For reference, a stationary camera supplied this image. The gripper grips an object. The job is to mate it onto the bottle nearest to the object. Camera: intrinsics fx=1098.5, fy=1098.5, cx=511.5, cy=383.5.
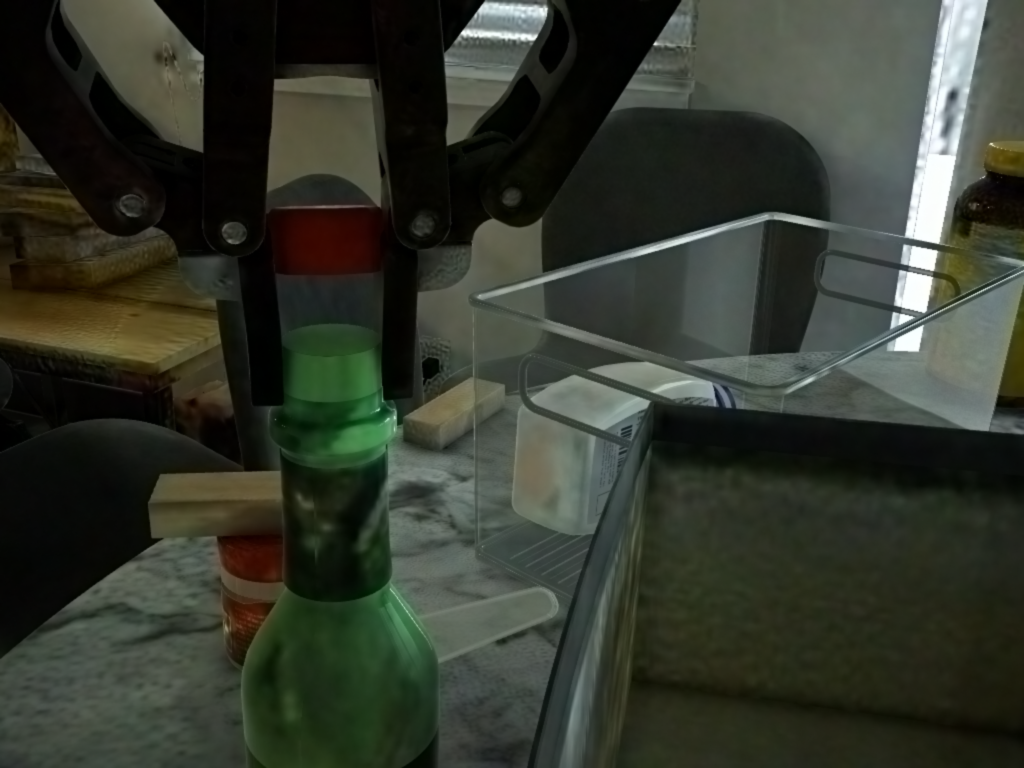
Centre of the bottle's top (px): (331, 339)
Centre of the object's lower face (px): (328, 270)
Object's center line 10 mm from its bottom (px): (326, 223)
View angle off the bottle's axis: 71°
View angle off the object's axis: 86°
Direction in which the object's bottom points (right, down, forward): [0.01, 0.98, 0.18]
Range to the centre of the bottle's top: 24.4 cm
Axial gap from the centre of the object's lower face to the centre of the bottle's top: 15 mm
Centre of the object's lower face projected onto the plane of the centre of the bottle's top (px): (330, 339)
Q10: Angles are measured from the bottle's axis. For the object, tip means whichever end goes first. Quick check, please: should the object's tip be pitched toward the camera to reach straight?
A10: No
